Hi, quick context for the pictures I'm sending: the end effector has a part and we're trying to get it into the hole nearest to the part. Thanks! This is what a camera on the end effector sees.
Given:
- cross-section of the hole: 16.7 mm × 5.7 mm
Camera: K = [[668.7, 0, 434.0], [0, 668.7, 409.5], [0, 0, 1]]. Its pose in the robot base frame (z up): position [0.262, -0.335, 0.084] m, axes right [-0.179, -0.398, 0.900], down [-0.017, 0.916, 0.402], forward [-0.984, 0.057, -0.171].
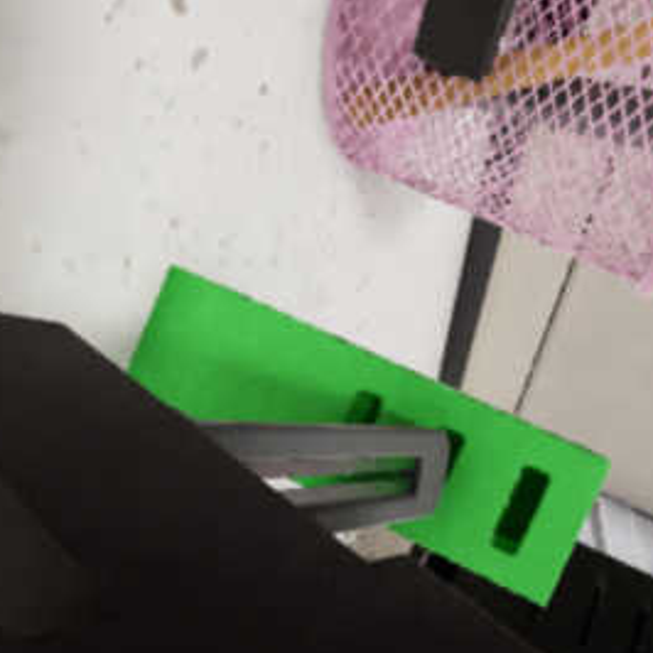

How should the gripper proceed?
Tilt the part's tail end 20° right, pivoting on its leading end. Twist it 14° clockwise, as seen from its tail end. Then guide it straight in.
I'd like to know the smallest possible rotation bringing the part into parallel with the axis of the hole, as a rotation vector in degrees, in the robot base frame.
[0, -19, -7]
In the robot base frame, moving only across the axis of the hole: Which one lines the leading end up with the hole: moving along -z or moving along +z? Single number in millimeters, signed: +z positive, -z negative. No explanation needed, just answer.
0
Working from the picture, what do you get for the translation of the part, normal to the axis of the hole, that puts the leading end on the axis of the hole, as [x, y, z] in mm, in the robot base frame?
[0.0, 0.1, -0.3]
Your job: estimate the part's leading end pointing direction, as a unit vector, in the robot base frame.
[-0.94, -0.12, 0.32]
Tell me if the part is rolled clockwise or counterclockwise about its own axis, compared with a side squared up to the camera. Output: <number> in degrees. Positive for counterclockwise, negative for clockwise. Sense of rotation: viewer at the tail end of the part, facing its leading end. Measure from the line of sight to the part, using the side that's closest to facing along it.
-16
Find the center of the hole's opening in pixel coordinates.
[435, 470]
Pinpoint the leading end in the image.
[435, 471]
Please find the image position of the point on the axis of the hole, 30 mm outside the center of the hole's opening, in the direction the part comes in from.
[398, 485]
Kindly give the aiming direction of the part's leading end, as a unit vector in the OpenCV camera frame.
[0.50, 0.04, 0.86]
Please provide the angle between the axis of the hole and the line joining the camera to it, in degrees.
11
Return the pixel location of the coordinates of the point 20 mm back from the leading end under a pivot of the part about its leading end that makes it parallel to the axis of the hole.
[413, 480]
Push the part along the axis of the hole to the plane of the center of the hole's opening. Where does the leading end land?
[436, 470]
